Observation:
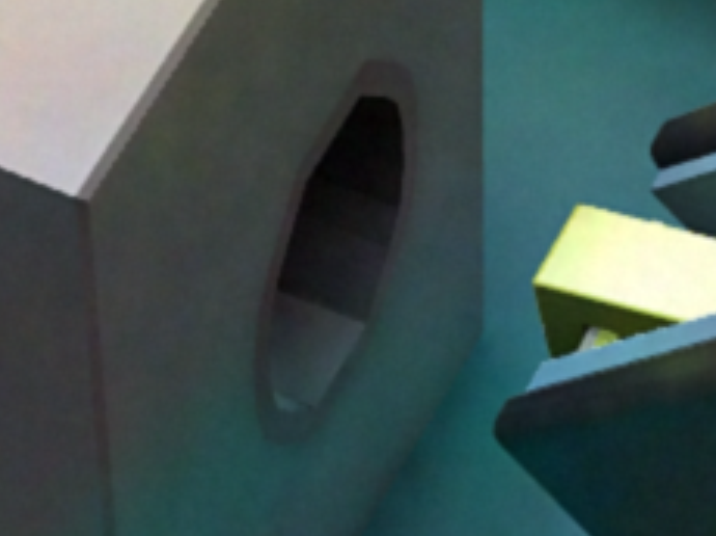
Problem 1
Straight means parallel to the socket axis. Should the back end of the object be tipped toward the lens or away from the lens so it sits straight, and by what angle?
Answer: Away from the lens, 8°
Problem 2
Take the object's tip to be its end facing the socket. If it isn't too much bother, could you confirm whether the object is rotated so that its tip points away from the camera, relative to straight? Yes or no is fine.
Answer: Yes
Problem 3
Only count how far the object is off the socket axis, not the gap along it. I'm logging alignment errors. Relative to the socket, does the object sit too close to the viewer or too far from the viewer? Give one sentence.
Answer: It sits too close to the viewer.
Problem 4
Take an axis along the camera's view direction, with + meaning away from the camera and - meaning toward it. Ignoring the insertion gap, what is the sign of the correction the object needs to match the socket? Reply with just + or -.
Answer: +
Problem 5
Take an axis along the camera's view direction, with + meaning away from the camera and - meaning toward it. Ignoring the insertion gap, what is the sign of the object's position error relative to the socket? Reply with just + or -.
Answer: -
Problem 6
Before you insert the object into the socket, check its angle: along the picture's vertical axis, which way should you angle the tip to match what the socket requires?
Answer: Up
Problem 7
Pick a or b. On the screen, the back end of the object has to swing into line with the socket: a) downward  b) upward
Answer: a
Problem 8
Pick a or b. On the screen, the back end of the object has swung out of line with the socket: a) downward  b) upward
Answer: b
